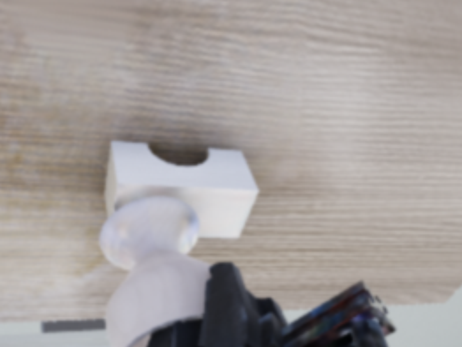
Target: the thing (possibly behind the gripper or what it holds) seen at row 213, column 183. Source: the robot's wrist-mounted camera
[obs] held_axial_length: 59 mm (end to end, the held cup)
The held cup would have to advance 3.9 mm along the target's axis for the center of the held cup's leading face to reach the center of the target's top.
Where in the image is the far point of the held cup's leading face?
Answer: (157, 260)
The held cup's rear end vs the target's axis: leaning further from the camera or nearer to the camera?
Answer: further
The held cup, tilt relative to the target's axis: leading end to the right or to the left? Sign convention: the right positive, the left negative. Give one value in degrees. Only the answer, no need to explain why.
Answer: -4
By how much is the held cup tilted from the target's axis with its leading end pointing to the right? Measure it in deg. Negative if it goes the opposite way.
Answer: -4
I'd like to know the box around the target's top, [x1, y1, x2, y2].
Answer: [109, 182, 260, 239]
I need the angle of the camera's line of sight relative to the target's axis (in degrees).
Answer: 45
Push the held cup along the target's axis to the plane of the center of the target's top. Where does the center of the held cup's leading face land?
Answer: (148, 225)
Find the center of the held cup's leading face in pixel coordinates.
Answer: (149, 231)
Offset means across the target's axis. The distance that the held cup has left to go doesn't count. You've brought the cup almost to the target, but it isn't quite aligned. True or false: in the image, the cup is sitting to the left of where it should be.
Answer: True
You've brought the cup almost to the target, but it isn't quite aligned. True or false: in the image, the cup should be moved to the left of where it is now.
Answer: False
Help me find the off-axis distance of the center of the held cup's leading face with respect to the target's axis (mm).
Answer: 16.2
